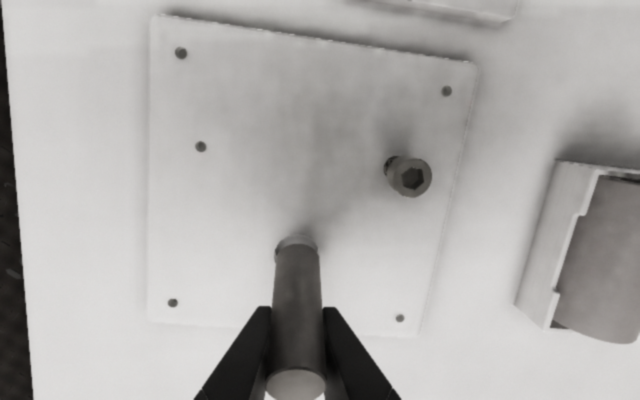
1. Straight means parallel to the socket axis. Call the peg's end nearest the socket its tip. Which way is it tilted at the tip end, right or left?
right
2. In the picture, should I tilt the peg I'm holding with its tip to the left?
Yes
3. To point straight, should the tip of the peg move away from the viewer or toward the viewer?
away
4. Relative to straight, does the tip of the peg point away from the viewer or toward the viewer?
toward
